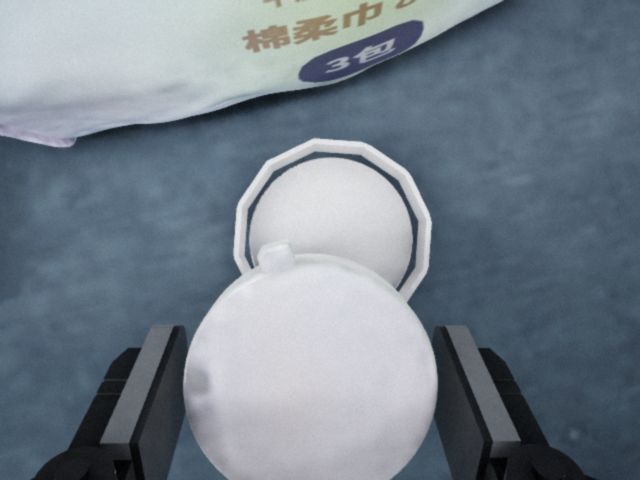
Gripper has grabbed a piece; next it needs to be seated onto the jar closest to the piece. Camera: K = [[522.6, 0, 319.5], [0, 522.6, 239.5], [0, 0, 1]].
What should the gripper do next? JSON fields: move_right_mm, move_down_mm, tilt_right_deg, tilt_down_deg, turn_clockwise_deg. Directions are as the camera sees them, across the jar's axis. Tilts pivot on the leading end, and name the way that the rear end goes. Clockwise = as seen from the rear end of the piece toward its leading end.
{"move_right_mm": 5.3, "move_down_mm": -29.8, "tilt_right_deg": -1, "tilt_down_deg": -9, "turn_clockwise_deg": 0}
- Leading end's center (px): (310, 366)
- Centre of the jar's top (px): (332, 237)
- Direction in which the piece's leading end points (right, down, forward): [-0.03, -0.13, 0.99]
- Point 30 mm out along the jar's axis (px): (336, 234)
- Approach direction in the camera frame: [0.00, 0.01, 1.00]
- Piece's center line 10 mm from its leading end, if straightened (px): (310, 377)
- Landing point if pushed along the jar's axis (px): (311, 354)
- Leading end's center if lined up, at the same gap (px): (333, 236)
